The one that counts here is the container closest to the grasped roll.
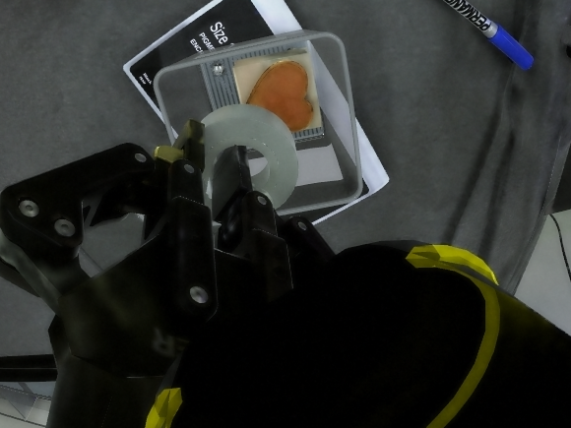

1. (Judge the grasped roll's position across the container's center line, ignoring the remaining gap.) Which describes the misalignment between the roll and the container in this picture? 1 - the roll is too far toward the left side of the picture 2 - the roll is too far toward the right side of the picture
1

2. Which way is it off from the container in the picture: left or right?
Left

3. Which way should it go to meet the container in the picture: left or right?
Right

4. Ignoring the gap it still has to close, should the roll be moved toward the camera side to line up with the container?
Yes
